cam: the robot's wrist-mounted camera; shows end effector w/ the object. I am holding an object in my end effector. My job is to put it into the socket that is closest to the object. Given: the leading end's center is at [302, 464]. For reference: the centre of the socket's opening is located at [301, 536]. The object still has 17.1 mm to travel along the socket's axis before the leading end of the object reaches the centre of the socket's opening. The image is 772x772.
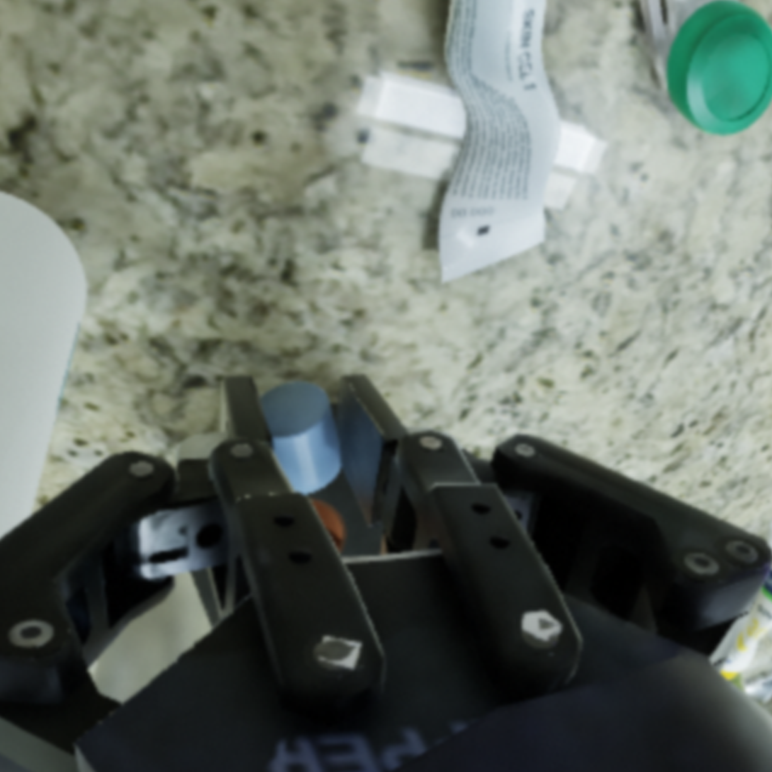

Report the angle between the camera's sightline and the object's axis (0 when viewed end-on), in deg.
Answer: 45°

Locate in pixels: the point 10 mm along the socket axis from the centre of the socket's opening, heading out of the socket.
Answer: [296, 516]

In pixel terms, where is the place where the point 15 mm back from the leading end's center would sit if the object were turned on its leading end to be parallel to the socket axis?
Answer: [295, 427]

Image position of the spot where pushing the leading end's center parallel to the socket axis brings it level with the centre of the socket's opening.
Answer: [310, 502]

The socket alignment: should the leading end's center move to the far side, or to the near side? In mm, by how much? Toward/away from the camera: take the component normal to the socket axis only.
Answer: near side, 10.3 mm

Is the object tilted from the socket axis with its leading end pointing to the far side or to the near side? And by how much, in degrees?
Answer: near side, 7°

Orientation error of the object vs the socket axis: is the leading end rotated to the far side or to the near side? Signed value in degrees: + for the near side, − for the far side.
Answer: 7

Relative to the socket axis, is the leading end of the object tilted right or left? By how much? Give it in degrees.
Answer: right, 2°
